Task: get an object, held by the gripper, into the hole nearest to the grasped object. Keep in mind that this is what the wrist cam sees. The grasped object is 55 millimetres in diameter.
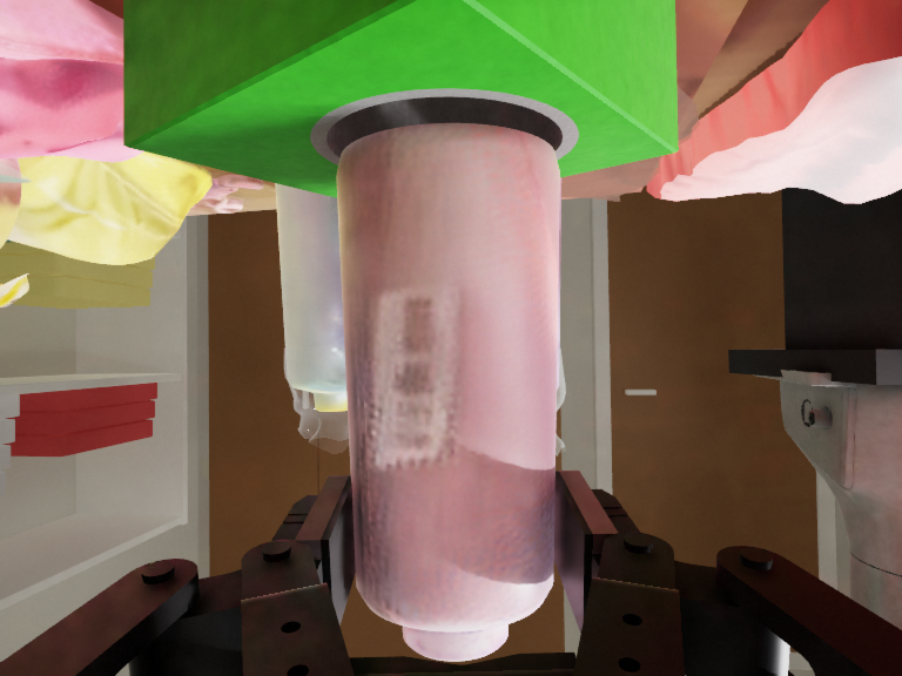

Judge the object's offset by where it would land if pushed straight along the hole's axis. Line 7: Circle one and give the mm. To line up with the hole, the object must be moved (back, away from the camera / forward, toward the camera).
Forward, toward the camera, 3.0 mm

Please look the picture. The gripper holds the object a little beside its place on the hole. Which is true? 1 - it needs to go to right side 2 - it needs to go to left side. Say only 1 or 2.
2

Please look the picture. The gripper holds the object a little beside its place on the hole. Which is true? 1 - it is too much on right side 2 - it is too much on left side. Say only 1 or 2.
1
